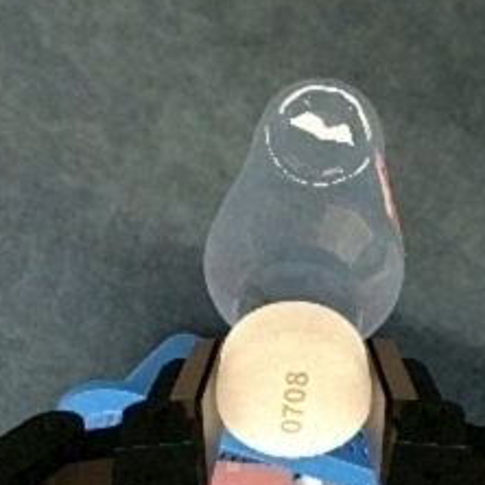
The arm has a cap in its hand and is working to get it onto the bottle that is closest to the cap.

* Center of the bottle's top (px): (294, 336)
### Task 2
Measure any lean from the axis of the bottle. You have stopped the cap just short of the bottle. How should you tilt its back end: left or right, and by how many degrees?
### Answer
Left, 4°
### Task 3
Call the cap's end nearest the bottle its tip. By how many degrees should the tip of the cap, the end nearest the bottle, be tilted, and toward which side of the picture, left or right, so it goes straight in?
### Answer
4° to the right
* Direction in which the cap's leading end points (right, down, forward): [-0.01, -0.53, 0.85]
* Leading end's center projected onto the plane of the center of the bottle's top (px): (294, 351)
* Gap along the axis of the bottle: 4.2 mm
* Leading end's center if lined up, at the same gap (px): (293, 346)
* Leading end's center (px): (293, 361)
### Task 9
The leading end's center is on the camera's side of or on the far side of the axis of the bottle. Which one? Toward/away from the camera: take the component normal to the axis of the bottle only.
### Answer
Far side
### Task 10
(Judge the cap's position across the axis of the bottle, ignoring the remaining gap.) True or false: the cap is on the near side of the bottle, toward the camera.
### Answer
False
